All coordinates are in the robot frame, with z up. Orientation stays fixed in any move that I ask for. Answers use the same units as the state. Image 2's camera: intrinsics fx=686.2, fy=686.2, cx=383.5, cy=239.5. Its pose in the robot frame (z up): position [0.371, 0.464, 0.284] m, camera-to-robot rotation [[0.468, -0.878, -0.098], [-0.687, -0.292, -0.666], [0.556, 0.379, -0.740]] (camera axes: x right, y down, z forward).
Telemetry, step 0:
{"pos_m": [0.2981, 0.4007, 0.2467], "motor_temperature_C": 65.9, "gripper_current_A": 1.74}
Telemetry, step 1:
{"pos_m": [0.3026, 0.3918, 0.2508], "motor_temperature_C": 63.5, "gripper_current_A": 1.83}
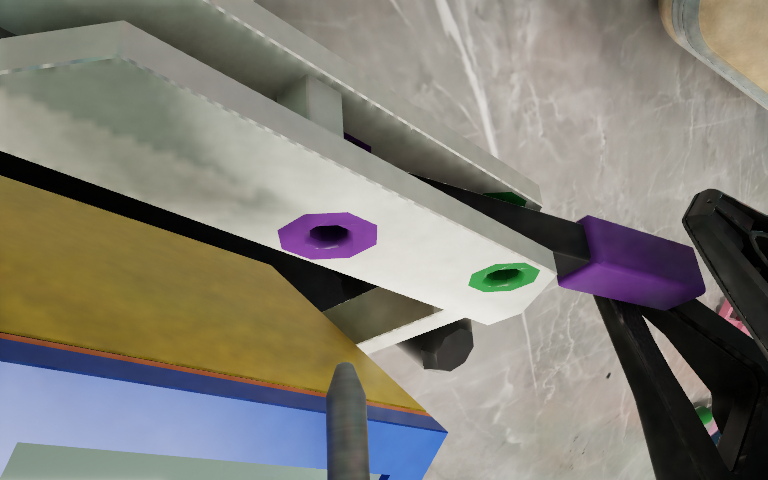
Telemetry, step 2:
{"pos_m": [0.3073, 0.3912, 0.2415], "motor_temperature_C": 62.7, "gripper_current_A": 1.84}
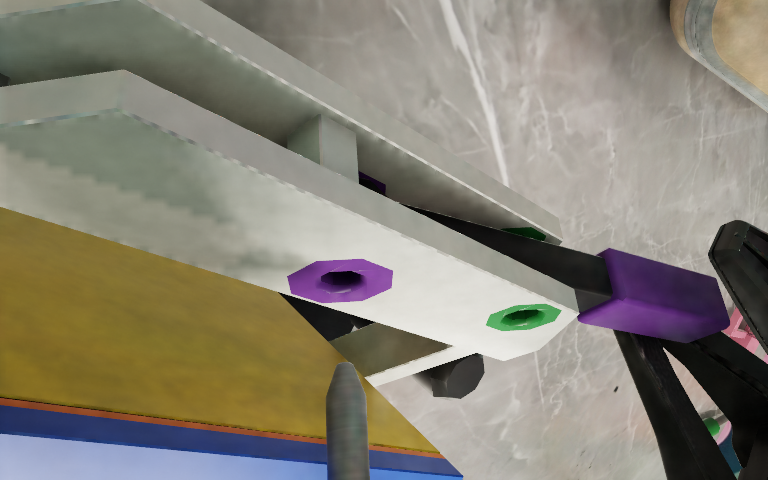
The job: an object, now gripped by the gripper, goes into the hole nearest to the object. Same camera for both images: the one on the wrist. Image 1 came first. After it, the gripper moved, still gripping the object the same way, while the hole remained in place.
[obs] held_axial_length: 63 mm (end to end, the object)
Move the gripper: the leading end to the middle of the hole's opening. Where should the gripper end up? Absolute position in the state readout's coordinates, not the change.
[0.3160, 0.3889, 0.2293]
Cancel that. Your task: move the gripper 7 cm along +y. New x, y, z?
[0.3073, 0.4612, 0.2415]
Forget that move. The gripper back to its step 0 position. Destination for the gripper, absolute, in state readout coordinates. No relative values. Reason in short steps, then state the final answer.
Now at [0.3073, 0.3912, 0.2415]
Move by [-0.0092, 0.0095, 0.0052]
x: 0.3073 - 0.0092 = 0.2981
y: 0.3912 + 0.0095 = 0.4007
z: 0.2415 + 0.0052 = 0.2467
Answer: [0.2981, 0.4007, 0.2467]
